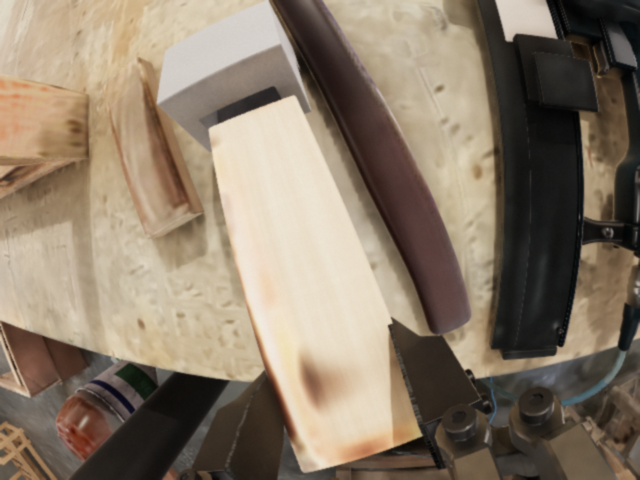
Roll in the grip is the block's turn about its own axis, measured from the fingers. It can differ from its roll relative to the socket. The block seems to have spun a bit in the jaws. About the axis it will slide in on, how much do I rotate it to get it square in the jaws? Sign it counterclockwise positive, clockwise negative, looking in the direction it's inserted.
8.7°
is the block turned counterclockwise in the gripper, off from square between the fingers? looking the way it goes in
no
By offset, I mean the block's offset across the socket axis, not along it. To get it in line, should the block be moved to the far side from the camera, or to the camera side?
To the far side from the camera, 8.0 mm.
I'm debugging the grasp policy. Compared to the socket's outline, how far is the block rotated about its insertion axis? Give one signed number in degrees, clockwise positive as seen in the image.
8.1°
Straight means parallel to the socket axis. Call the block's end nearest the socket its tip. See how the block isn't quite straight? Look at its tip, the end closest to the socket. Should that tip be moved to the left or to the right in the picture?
Right
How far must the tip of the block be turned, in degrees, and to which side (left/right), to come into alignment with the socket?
5.2 degrees, right
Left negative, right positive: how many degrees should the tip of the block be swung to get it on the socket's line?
5.2°
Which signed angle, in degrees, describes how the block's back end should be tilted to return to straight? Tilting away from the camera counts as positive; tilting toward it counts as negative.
+4.4°
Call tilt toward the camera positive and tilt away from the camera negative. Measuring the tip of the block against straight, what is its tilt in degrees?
-4.4°
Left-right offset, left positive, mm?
-6.5 mm
